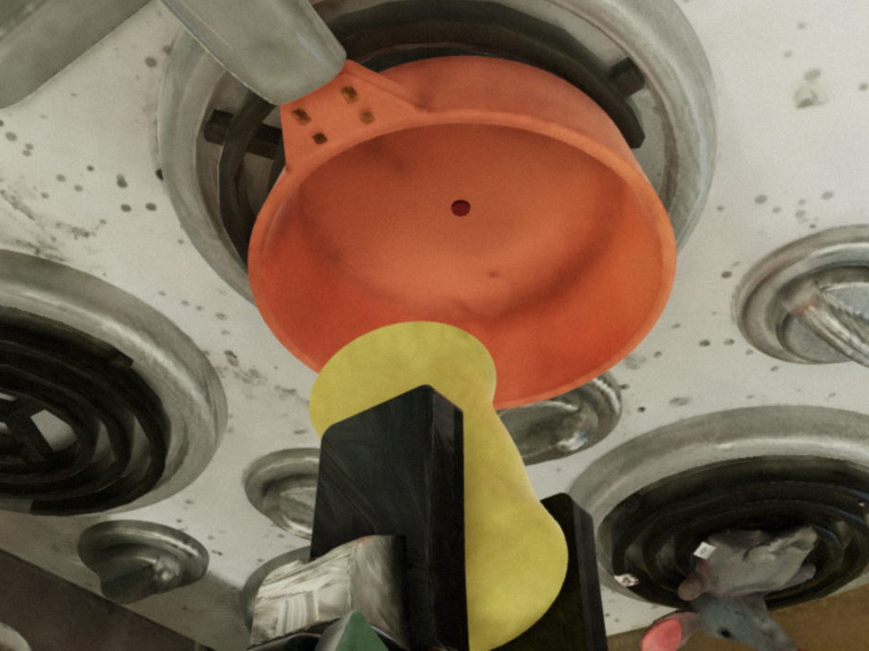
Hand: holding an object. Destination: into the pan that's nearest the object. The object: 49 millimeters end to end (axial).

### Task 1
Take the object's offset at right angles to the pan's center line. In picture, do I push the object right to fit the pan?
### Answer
Yes

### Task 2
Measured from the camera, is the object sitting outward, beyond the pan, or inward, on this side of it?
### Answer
Inward

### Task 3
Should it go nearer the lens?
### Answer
No

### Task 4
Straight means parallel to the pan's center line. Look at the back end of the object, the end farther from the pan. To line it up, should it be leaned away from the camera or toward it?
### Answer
Away

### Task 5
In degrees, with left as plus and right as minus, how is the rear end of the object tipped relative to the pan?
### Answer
-14.2°

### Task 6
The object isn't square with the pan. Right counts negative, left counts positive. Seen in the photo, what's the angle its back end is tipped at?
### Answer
-14.2°
